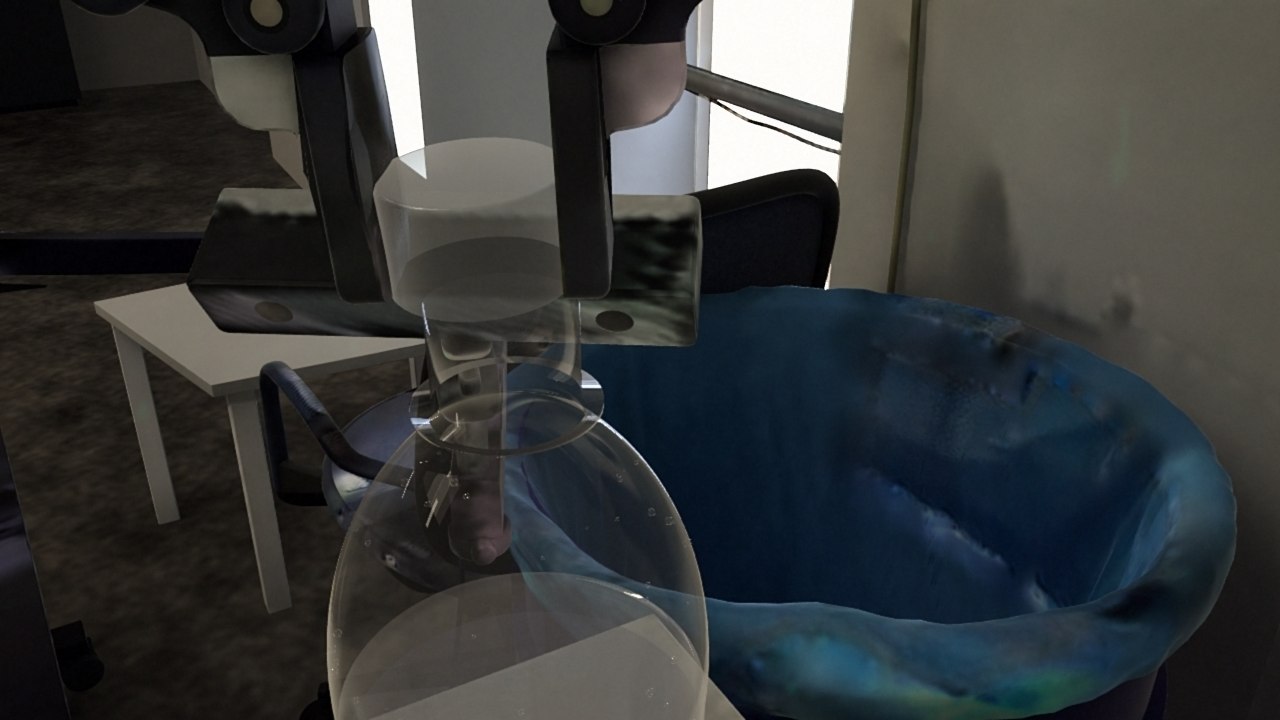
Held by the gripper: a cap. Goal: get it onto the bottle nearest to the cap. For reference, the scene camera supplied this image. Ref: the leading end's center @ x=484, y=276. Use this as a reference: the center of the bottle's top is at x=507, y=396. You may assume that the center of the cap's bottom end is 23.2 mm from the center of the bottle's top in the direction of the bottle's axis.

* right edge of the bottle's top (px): x=603, y=389
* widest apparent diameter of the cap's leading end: 189 px
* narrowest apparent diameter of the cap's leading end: 83 px
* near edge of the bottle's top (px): x=510, y=445
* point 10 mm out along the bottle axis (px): x=503, y=343
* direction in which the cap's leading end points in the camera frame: [0.04, 0.85, 0.52]
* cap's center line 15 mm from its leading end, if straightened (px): x=478, y=184
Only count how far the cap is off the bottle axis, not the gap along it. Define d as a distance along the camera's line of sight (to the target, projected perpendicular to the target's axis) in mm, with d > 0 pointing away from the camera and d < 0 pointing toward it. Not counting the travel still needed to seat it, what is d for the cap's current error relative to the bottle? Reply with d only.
-3
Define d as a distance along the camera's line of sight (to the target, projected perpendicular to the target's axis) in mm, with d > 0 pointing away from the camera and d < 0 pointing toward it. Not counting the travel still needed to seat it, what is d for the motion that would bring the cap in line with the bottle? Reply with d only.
3
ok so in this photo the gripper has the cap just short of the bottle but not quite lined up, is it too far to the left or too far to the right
too far to the left
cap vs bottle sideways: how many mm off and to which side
2 mm, left
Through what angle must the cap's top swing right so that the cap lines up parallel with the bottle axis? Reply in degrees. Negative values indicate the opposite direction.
3
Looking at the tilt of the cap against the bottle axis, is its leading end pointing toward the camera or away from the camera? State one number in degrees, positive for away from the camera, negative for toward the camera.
5
